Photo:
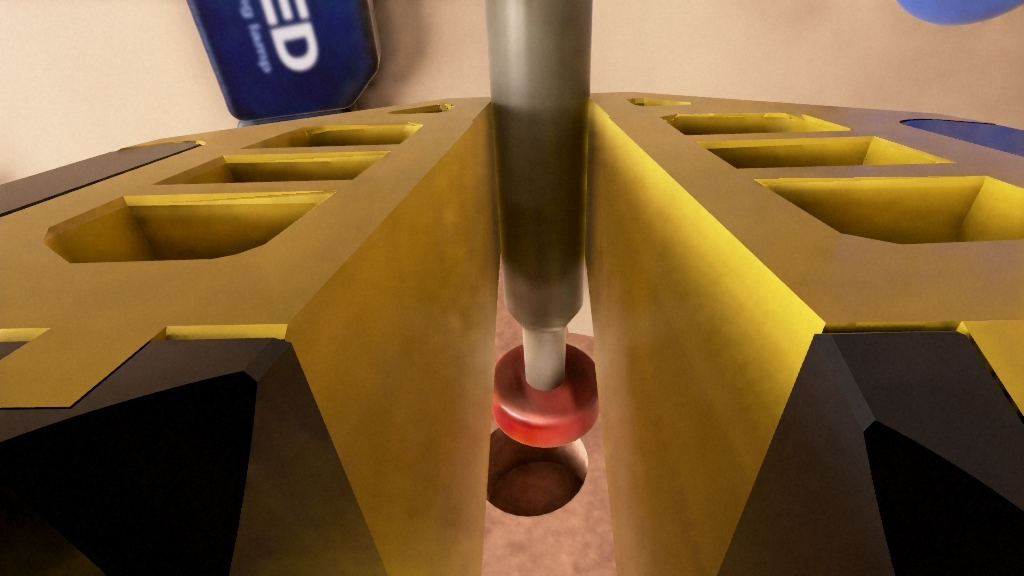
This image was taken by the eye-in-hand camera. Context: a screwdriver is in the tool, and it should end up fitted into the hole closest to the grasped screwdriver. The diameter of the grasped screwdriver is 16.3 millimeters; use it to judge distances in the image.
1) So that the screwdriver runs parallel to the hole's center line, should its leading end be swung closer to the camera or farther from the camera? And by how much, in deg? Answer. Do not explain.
3° farther
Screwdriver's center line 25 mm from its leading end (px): (543, 274)
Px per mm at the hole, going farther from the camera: 5.0
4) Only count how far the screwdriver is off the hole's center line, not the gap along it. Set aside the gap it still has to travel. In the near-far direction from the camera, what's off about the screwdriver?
It's too near the camera.
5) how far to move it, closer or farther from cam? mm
farther, 3.5 mm
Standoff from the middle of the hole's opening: 19.7 mm
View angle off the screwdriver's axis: 41°
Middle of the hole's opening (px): (530, 463)
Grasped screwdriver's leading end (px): (545, 406)
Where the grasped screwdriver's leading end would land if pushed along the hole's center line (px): (556, 477)
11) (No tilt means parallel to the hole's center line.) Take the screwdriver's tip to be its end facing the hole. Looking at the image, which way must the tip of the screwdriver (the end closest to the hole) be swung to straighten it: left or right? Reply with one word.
right
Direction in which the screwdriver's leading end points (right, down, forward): [0.04, 0.78, 0.62]
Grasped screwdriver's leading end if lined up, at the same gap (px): (517, 392)
